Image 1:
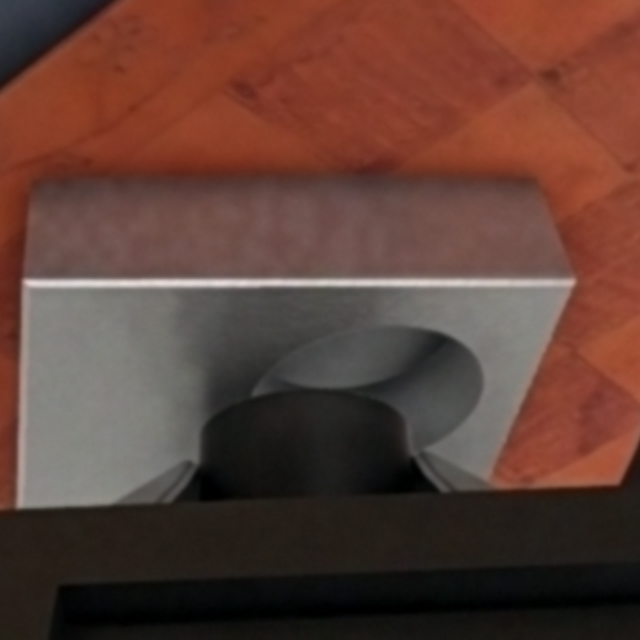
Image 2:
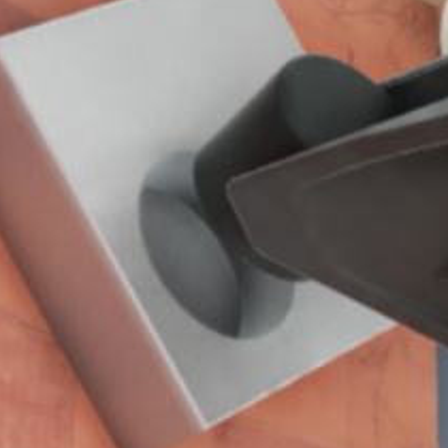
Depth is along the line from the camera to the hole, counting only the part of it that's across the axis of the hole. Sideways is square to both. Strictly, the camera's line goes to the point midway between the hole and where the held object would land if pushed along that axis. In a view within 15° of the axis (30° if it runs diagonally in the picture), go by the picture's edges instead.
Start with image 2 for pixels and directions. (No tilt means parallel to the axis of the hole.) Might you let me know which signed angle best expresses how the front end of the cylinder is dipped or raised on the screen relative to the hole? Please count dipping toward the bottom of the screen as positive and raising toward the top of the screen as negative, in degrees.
+9°
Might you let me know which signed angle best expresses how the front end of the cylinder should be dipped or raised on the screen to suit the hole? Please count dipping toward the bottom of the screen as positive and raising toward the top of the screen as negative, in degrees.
-9°
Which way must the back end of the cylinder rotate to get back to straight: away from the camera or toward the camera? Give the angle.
Toward the camera, 4°
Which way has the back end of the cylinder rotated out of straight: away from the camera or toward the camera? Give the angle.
Away from the camera, 4°
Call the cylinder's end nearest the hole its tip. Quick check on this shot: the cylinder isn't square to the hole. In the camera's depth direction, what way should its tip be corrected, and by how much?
Away from the camera, 4°
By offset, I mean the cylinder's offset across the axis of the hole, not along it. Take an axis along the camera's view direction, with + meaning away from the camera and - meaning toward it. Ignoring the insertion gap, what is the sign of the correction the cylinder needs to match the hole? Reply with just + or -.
-
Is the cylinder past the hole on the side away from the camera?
Yes
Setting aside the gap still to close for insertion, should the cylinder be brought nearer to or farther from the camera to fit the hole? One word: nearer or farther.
nearer
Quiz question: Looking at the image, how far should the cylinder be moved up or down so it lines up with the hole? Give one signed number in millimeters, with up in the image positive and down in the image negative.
-0.8 mm
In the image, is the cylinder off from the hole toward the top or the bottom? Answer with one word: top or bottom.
top
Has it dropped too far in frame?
No
